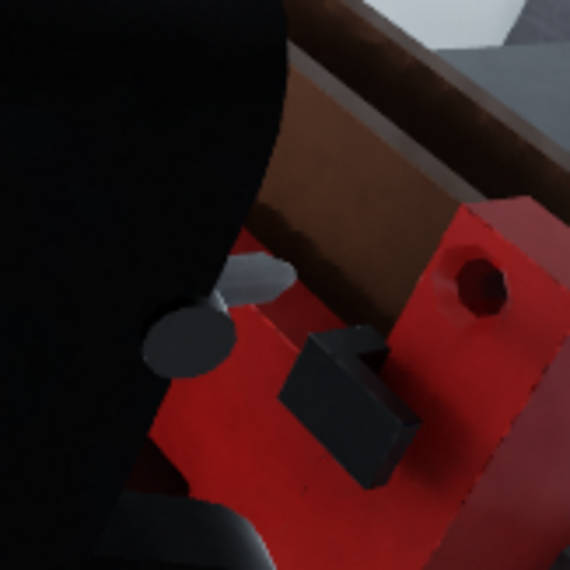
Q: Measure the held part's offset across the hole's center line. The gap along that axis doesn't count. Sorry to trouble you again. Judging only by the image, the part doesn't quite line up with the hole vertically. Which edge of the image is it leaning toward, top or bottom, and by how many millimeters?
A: Top, 5.2 mm

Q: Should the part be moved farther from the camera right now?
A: No

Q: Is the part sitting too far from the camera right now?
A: Yes

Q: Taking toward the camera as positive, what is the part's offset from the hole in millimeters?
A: -2.1 mm
